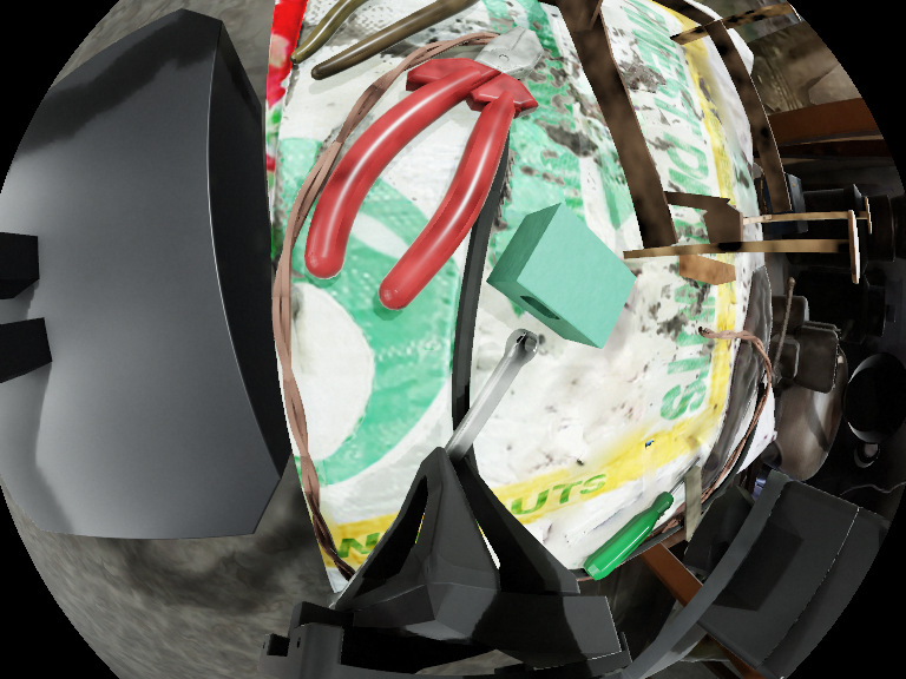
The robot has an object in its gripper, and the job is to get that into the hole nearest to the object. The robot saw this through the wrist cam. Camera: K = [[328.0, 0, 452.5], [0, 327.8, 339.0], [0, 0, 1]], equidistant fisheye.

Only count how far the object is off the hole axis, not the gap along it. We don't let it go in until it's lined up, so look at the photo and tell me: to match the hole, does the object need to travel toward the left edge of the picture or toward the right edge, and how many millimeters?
Toward the left edge, 1.9 mm
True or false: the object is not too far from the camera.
True
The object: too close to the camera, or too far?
Too close
